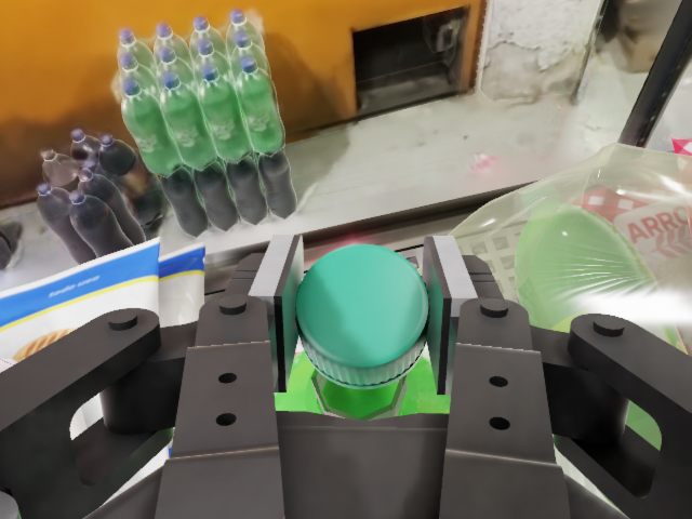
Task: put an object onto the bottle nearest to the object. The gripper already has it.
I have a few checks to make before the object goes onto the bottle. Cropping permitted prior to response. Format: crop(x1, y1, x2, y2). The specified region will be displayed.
crop(280, 250, 520, 490)
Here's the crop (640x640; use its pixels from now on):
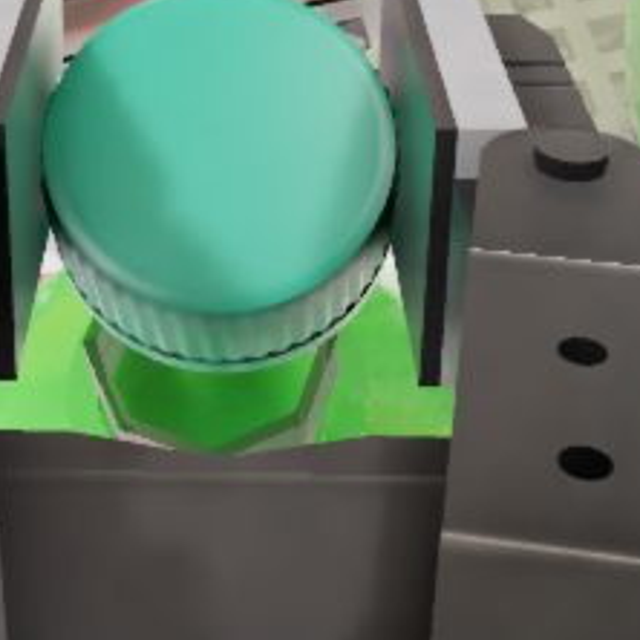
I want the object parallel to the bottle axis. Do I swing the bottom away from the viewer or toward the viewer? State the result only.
toward
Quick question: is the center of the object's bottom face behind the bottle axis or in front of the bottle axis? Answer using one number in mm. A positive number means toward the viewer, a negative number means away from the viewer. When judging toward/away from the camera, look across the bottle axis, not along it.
-4
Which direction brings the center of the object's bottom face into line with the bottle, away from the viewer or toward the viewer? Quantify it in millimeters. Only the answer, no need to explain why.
toward, 4 mm
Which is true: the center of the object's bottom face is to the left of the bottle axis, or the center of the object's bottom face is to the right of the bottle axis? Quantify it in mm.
right, 3 mm
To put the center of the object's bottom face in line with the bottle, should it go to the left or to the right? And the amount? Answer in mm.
left, 3 mm
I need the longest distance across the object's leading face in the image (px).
340 px
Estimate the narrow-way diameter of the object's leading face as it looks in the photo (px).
320 px
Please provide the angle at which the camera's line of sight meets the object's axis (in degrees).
20°
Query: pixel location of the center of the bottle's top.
(210,335)
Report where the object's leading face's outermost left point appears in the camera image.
(54,223)
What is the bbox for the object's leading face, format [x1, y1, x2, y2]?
[53, 52, 392, 372]
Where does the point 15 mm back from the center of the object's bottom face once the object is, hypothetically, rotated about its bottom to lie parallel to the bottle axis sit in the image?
(215,126)
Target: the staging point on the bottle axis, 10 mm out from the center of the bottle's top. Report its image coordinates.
(205,296)
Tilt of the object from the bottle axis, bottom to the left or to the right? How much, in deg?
0°
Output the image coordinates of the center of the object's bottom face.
(223,205)
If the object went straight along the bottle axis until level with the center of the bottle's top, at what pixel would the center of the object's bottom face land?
(231,297)
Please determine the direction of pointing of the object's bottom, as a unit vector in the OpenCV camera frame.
[0.05, 0.44, 0.90]
